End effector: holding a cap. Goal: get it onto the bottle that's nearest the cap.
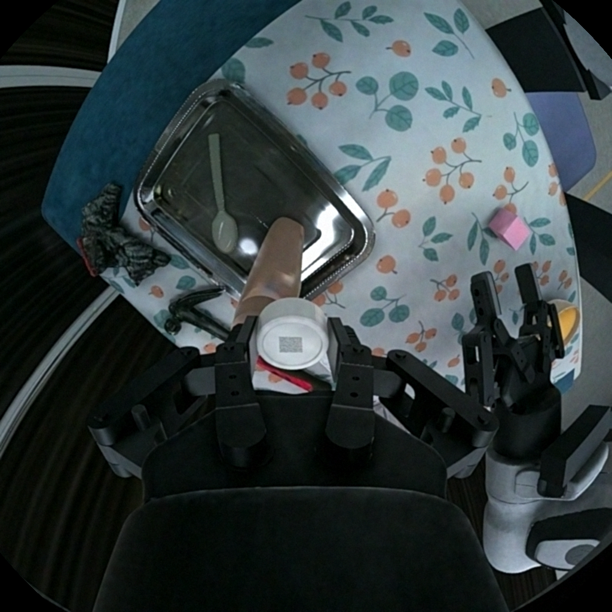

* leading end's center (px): (292, 325)
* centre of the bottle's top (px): (258, 334)
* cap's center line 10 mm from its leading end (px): (292, 336)
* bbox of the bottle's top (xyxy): [230, 311, 286, 354]
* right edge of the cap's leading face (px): (325, 329)
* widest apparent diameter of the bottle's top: 57 px
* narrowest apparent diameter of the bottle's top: 42 px
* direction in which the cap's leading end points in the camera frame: [-0.04, -0.58, 0.81]
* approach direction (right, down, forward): [0.01, -0.56, 0.83]
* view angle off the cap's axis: 40°

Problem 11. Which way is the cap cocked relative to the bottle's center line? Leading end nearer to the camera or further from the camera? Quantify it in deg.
1° nearer

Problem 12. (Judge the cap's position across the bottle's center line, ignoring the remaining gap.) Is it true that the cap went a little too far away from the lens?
No

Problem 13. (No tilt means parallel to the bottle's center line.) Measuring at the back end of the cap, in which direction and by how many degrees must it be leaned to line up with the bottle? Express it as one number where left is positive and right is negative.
+3°

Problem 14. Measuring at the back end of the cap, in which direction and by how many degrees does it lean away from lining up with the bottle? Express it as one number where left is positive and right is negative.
-3°
